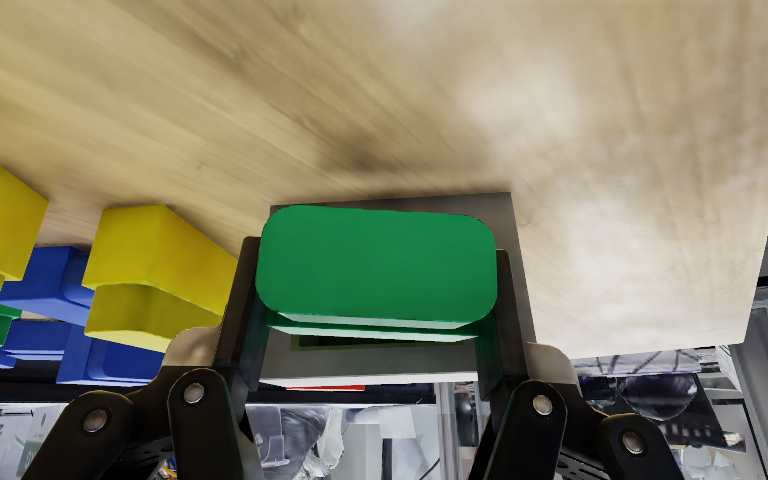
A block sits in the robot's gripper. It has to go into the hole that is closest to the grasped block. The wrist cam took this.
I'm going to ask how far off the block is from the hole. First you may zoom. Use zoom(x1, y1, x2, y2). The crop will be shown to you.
zoom(230, 160, 500, 430)
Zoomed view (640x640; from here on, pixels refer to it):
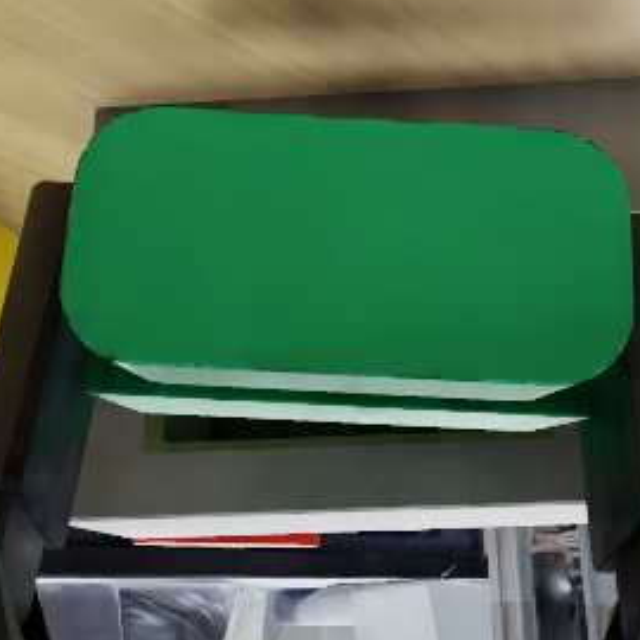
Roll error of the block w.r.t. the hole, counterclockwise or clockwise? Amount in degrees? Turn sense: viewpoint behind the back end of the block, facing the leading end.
Clockwise, 4°
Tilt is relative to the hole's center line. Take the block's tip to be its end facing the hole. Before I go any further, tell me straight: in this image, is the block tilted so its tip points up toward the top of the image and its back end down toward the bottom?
Yes
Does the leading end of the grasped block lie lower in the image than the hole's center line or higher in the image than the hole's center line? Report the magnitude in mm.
0 mm
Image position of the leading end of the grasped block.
(341, 324)
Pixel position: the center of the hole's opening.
(345, 344)
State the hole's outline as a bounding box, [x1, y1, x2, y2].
[162, 250, 534, 443]
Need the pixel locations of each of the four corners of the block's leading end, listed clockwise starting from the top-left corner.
(158, 221), (532, 241), (533, 431), (137, 412)
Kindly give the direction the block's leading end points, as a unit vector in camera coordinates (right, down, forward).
[-0.04, 0.29, 0.96]
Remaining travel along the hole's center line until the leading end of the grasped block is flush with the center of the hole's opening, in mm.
Hard to tell when looking along the axis: roughly 8 to 26 mm. A side view would settle it.
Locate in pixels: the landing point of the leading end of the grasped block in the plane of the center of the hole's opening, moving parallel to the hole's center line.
(348, 344)
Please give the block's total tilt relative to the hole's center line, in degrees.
9°
